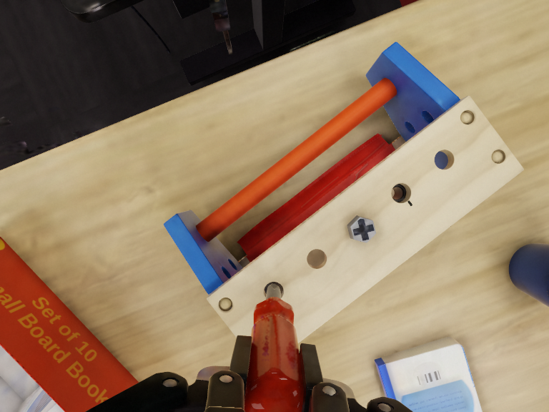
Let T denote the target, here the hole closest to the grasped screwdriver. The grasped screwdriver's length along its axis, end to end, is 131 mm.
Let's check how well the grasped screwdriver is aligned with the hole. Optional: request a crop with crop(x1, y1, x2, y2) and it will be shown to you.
crop(230, 230, 330, 330)
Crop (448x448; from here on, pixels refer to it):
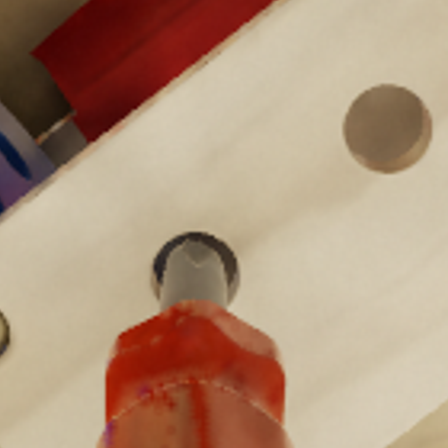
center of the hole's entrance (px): (195, 276)
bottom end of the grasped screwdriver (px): (193, 251)
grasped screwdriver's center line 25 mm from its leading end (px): (193, 309)
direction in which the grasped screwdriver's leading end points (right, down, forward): [-0.01, -0.13, 0.99]
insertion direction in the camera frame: [-0.01, -0.04, 1.00]
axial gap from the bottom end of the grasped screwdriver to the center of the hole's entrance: 2.4 mm
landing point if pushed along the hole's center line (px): (193, 247)
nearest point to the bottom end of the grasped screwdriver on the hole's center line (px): (195, 280)
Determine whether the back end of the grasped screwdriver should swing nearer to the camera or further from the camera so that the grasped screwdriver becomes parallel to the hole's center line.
nearer
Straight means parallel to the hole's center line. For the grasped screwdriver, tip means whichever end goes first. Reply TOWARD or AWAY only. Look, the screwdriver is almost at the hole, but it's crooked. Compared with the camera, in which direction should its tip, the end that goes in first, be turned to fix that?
AWAY
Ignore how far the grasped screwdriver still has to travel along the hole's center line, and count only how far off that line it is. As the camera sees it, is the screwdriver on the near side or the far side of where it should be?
the near side
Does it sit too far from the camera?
No.
